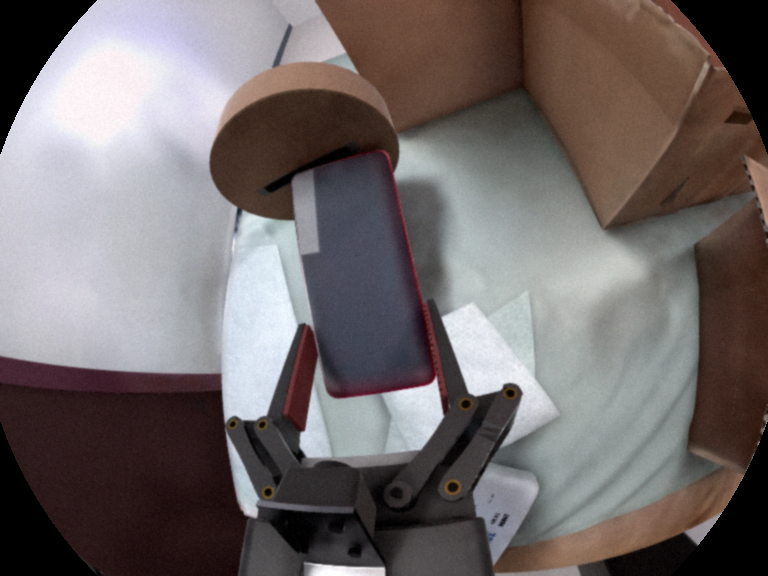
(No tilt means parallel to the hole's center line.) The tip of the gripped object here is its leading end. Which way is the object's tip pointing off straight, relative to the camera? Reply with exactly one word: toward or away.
toward
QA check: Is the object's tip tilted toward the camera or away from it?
The tip is tilted 12.2° toward the camera.
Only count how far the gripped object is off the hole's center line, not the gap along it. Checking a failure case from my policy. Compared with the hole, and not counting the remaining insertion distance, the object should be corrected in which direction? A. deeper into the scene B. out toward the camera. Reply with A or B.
A
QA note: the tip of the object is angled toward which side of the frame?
Left
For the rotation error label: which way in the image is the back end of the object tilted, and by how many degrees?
Right, 2.4°
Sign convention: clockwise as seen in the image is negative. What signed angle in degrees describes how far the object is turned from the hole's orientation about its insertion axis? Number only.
-10.5
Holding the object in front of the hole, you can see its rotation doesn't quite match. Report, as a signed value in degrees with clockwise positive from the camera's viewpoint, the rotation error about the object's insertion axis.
+10.5 degrees
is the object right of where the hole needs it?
yes
